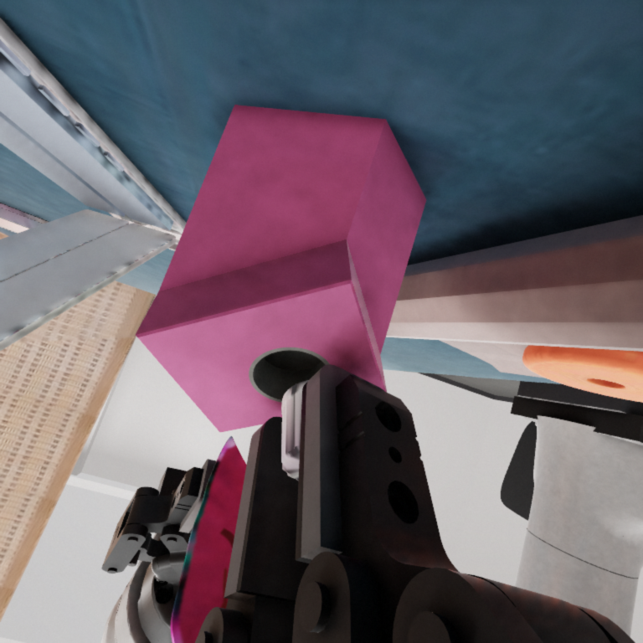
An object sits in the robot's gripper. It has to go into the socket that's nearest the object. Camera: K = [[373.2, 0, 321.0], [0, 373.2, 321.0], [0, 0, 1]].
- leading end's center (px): (315, 403)
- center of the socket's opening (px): (291, 377)
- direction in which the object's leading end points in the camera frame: [-0.03, -0.59, 0.81]
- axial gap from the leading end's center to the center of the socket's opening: 3.4 mm
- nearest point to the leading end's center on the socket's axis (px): (290, 387)
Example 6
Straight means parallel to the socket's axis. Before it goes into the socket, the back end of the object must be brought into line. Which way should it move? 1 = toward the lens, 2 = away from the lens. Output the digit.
2
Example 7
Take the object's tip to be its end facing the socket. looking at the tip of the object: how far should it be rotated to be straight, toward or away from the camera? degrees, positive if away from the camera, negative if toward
-5°
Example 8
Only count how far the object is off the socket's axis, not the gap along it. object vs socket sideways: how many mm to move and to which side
6.2 mm, left
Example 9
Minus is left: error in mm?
6.2 mm
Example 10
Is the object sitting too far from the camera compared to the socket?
Yes
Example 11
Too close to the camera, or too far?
Too far.
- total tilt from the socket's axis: 5 deg
